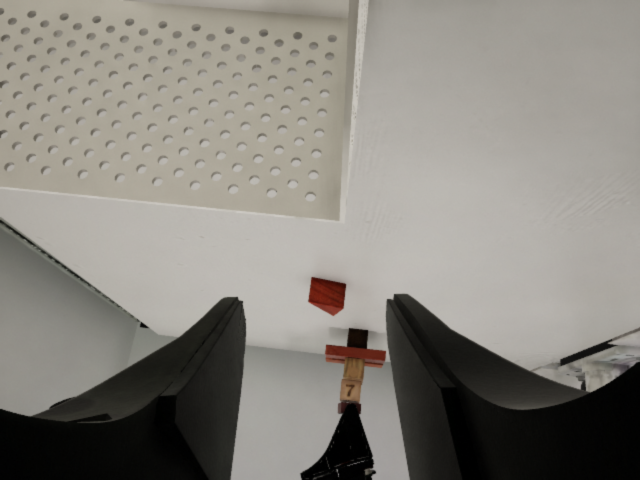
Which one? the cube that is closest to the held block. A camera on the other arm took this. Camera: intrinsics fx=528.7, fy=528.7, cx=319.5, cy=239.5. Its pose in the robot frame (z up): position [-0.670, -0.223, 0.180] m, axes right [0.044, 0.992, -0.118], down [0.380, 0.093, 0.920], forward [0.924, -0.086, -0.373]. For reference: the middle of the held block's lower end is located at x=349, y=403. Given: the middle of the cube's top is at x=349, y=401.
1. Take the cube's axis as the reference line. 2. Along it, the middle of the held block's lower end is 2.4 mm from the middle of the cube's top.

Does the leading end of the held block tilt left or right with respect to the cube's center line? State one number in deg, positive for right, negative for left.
-3
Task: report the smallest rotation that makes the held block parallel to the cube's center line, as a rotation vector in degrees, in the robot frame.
[3, -1, 0]
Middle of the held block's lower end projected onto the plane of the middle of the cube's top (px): x=349, y=401
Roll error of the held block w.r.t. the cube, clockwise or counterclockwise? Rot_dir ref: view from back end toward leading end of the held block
Clockwise
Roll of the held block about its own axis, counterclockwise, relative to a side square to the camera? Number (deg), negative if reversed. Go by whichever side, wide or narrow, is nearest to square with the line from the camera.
-11
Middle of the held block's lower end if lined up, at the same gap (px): x=349, y=403
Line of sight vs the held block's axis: 86 deg
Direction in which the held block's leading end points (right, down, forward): [0.07, -0.93, 0.36]
